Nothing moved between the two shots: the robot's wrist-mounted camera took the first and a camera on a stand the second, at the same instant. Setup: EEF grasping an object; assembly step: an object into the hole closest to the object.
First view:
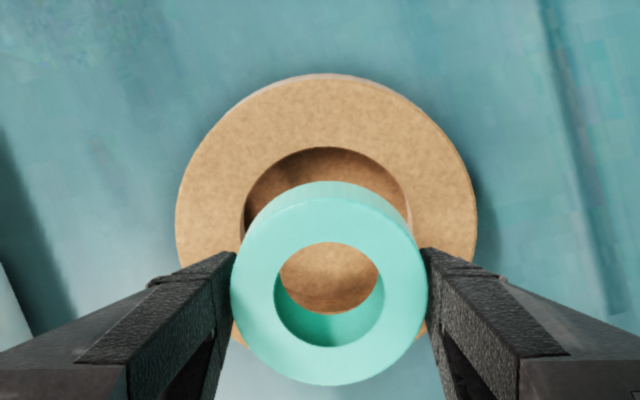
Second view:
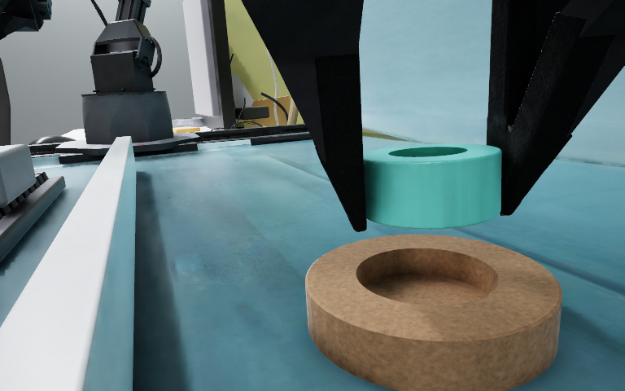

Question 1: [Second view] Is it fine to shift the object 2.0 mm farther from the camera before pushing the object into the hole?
Yes. It's already straight, so go ahead.
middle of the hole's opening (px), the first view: (326, 231)
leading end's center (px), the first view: (329, 267)
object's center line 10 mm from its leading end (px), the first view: (328, 281)
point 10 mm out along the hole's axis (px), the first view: (326, 243)
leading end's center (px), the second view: (428, 210)
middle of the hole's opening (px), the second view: (424, 272)
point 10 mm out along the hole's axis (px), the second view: (424, 244)
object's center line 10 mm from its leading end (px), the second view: (427, 179)
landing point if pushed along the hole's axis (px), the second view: (428, 275)
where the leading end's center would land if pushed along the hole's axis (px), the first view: (327, 239)
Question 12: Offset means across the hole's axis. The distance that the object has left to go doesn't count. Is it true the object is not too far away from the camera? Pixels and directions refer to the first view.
No
